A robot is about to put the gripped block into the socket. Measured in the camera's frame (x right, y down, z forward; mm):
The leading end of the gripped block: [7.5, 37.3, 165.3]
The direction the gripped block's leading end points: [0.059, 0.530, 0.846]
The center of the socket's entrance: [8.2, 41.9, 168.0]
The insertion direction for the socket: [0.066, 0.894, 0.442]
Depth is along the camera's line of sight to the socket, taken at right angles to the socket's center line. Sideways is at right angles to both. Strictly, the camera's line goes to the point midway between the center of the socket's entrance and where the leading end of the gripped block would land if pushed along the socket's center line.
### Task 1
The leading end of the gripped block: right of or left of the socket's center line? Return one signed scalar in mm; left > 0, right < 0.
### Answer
+0.3
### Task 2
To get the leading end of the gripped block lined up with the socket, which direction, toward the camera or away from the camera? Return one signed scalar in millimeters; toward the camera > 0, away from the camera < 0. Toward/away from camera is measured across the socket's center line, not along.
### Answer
-0.4
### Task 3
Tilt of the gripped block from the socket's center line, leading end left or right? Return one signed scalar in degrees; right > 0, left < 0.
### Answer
0
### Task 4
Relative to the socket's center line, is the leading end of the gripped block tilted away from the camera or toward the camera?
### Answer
Away
